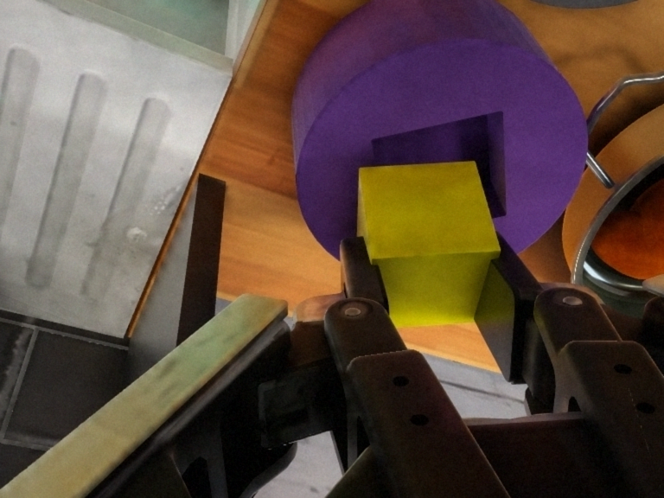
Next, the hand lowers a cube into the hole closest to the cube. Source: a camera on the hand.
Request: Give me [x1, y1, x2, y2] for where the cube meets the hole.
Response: [200, 0, 600, 400]
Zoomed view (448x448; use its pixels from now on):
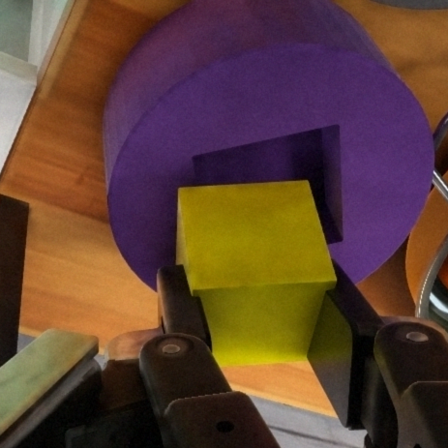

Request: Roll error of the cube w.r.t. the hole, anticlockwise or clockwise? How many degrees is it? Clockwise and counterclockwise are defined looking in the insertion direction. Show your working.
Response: Across its leading end, its midline runs from (176, 232) to (298, 225)
Matched to the hole, that would run from (177, 239) to (299, 218)
So it's rolled about 10° clockwise
Final answer: clockwise, 10°

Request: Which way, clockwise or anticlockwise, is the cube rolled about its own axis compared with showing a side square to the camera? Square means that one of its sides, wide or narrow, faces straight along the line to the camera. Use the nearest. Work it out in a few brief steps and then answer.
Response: Across its leading end, its midline runs from (176, 232) to (298, 225)
Square to the camera, that would run from (177, 240) to (299, 216)
So it's rolled about 12° clockwise
Final answer: clockwise

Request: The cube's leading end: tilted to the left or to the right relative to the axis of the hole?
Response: right

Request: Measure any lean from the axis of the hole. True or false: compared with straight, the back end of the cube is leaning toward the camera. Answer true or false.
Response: false

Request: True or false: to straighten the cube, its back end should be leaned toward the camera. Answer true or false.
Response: true

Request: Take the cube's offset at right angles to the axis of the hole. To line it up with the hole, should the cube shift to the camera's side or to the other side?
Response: the camera's side
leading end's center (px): (237, 228)
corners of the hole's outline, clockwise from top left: (191, 155), (339, 123), (343, 241), (212, 268)
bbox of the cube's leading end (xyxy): [175, 179, 308, 271]
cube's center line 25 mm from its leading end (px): (254, 315)
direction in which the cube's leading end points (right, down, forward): [-0.07, -0.78, 0.62]
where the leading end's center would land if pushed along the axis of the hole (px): (235, 220)
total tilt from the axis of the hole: 11°
